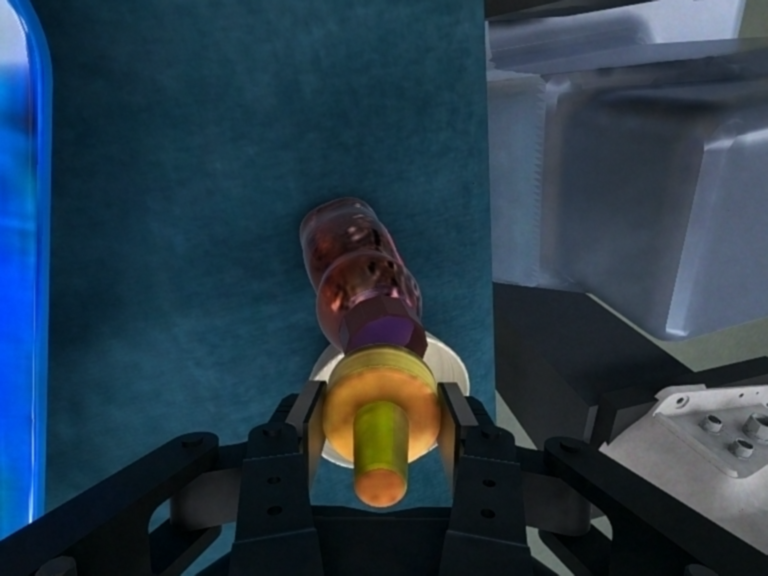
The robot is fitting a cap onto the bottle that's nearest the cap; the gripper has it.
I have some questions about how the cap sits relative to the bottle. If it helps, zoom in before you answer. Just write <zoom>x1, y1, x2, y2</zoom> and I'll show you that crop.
<zoom>200, 266, 510, 576</zoom>
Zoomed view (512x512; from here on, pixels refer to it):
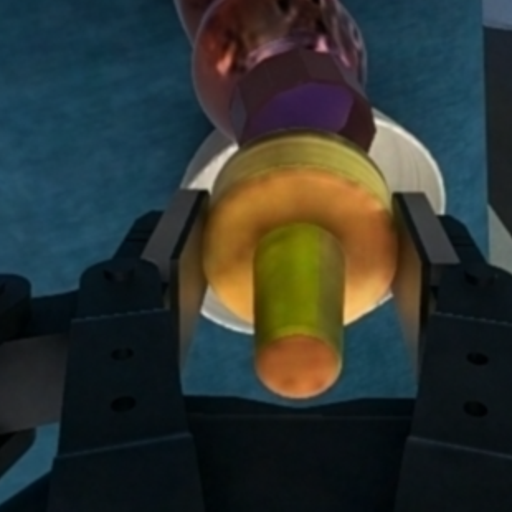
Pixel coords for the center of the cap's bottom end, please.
(300, 204)
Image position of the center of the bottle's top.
(308, 138)
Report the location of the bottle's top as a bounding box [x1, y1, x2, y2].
[240, 78, 375, 195]
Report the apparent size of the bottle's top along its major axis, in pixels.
140 px
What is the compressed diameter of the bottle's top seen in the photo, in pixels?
111 px
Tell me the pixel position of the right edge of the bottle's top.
(374, 113)
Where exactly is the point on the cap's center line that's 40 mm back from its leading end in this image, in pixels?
(298, 333)
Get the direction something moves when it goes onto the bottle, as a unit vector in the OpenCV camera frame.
[-0.23, -0.45, 0.86]
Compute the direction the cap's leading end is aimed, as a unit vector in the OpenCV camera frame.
[0.00, -0.34, 0.94]
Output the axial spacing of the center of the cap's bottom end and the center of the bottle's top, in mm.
17.5 mm
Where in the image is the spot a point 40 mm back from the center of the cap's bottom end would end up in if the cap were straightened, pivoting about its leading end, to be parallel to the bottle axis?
(349, 350)
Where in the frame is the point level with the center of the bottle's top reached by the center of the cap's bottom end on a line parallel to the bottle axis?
(284, 159)
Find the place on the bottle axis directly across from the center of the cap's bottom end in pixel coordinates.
(326, 183)
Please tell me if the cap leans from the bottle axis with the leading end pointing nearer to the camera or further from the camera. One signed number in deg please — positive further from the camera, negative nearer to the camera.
+11.3
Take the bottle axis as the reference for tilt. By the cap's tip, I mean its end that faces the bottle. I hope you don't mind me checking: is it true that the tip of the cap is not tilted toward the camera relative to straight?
Yes
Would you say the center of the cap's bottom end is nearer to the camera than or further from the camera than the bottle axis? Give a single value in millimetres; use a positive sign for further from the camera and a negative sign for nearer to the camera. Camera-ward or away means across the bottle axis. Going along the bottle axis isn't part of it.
+3.1
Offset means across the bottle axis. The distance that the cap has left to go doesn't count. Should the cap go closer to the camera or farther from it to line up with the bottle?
Closer
